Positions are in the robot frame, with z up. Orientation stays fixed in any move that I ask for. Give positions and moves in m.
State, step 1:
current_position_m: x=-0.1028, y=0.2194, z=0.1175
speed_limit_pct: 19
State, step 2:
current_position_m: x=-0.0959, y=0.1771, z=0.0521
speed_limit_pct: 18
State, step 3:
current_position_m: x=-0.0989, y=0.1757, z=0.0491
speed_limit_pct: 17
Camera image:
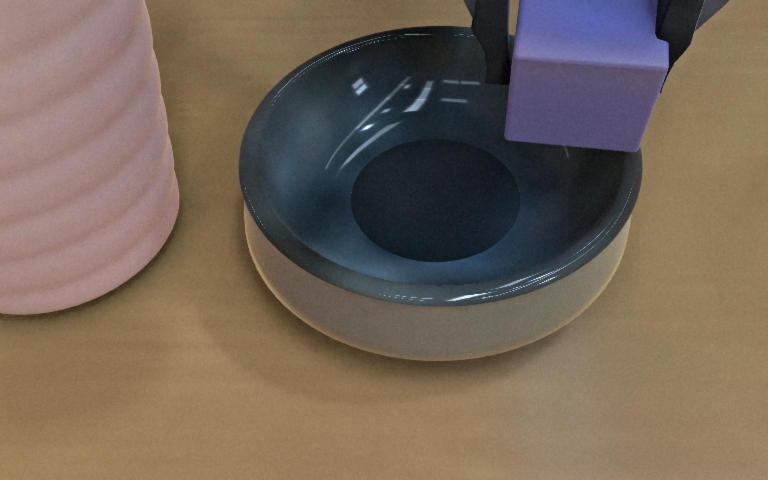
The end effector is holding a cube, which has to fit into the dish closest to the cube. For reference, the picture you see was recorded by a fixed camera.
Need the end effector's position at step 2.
x=-0.0959, y=0.1771, z=0.0521

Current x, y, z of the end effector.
x=-0.0989, y=0.1757, z=0.0491

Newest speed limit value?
17%

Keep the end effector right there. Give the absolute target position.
x=-0.0989, y=0.1757, z=0.0491
